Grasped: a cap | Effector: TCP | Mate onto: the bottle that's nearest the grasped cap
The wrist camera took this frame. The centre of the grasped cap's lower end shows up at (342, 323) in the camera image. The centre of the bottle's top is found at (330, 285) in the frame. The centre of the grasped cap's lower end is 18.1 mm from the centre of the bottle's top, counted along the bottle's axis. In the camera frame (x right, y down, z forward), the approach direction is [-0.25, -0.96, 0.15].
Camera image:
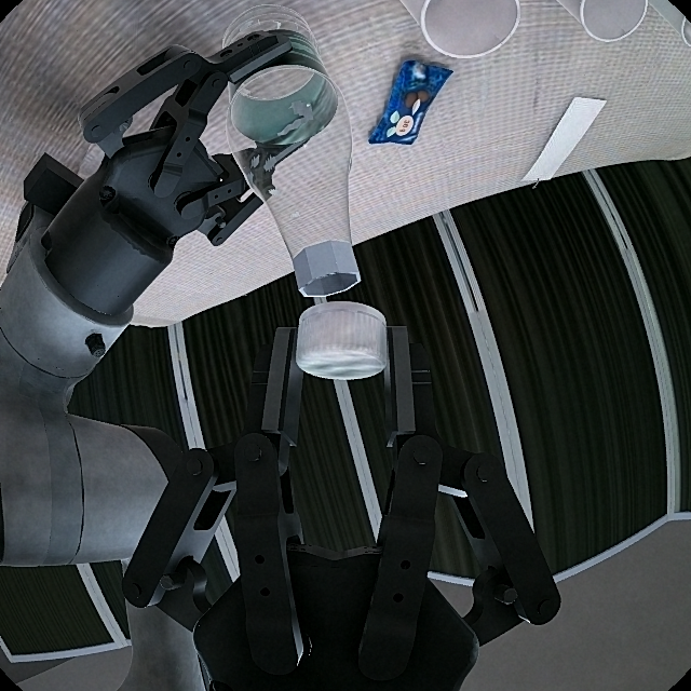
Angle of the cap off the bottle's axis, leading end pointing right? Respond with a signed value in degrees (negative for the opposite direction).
14

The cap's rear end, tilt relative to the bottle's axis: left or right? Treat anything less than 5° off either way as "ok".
left

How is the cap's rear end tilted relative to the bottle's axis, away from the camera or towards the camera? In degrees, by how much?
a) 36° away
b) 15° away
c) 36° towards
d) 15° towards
d

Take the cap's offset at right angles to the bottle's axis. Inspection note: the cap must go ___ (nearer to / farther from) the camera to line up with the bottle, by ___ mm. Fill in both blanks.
Farther from, 7.8 mm

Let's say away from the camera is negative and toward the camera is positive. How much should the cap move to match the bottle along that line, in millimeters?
-7.8 mm

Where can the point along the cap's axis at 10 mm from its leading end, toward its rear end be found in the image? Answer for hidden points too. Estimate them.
(341, 348)

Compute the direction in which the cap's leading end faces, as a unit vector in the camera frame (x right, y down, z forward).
[0.02, -0.92, 0.39]

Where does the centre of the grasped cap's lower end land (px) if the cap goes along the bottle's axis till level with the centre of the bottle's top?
(330, 277)

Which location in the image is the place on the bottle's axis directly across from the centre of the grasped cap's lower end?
(341, 327)

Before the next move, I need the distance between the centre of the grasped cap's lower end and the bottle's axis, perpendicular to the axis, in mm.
7.8
